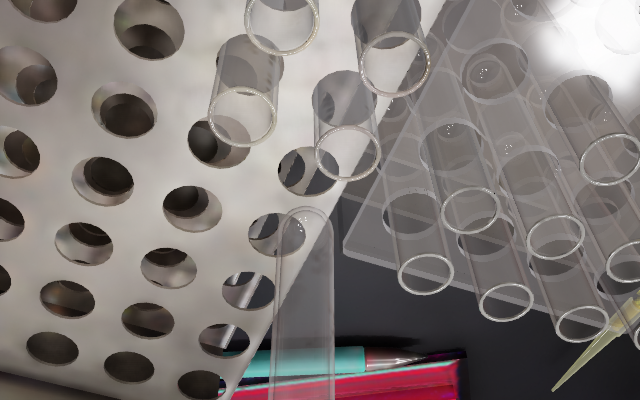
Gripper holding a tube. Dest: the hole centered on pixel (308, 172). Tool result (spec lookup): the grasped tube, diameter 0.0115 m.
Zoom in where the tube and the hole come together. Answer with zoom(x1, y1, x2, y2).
zoom(110, 50, 460, 400)
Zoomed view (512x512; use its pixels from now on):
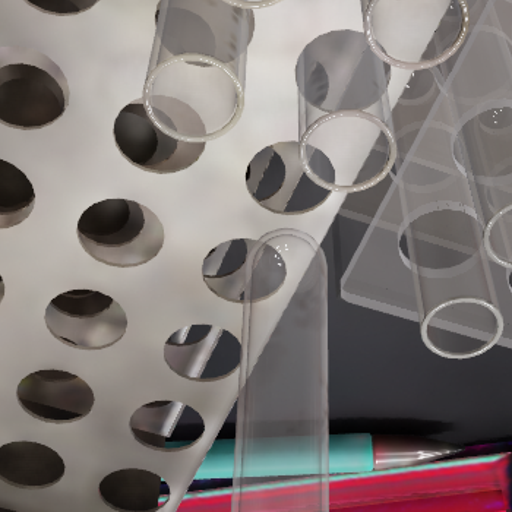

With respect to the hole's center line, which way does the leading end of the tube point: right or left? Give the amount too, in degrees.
Right, 1 degree

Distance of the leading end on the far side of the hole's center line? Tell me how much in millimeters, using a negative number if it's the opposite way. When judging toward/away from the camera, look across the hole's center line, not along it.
9.0

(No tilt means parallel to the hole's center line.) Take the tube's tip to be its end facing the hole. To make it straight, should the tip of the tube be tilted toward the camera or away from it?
The tip should be tilted 10° away from the camera.

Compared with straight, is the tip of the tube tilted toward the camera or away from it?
The tip is tilted 10° toward the camera.
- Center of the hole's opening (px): x=290, y=178
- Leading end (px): x=287, y=238
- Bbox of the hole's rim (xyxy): [245, 141, 335, 214]
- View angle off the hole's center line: 35 degrees
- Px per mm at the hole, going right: 7.0
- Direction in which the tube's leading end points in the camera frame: [0.01, -0.73, 0.68]
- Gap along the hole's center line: 2.1 mm
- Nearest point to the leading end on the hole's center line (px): x=290, y=187
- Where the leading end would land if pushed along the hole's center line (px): x=287, y=229
